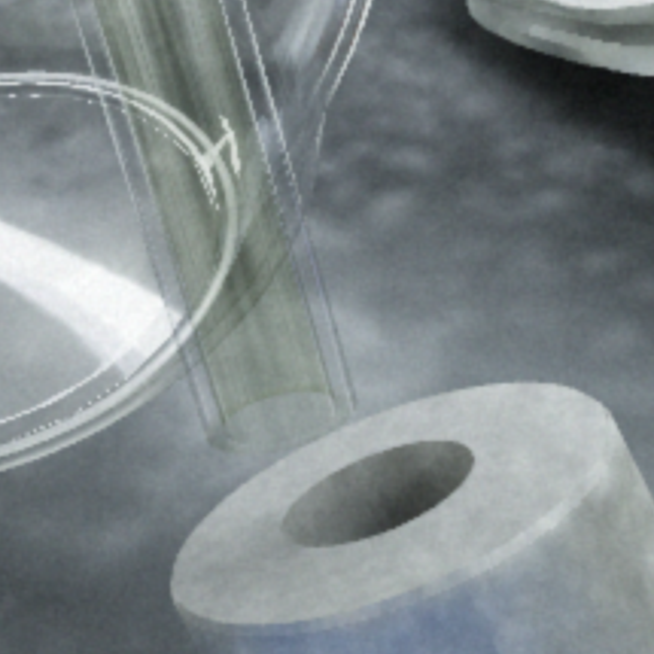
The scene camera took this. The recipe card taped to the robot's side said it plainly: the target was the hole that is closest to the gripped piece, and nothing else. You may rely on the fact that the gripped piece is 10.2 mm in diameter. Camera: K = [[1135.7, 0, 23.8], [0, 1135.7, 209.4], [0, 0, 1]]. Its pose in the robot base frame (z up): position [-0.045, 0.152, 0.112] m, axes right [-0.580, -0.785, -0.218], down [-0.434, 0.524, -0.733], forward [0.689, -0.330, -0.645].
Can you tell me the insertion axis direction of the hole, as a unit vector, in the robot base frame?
[-0.63, 0.11, -0.77]

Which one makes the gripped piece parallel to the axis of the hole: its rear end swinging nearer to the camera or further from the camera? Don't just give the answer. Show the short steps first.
If it were straight, the gripped piece would be seen about 74° from end-on
It's seen about 66° from end-on
Its rear end leans 74 - 66 = 8° nearer to the camera, so its leading end points further from the camera
So: further

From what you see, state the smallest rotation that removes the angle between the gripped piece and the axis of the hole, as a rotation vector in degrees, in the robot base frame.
[-3, 11, 4]

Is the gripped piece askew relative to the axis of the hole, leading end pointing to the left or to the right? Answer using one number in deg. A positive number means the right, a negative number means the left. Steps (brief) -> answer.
Leading end at (280, 420)
20 mm back along its center line: (195, 134)
If it were straight, that would be at (145, 150)
The difference has a component of 52.7 px to the right
At about 15.64 px/mm, that's 52.7 / 15.64 = 3.4 mm
Its rear end leans asin(3.4 / 20) = 10° that way, so its leading end points to the left
So: -10

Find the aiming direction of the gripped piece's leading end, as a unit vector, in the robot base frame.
[-0.47, 0.19, -0.86]

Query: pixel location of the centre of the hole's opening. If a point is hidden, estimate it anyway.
(374, 491)

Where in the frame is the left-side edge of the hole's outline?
(281, 532)

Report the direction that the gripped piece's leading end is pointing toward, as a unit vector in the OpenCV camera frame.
[0.31, 0.94, 0.17]

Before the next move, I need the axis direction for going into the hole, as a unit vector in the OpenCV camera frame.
[0.45, 0.89, 0.02]

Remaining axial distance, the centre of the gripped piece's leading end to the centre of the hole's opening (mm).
7.3 mm

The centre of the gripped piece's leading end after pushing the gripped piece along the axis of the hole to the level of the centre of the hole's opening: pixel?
(329, 517)
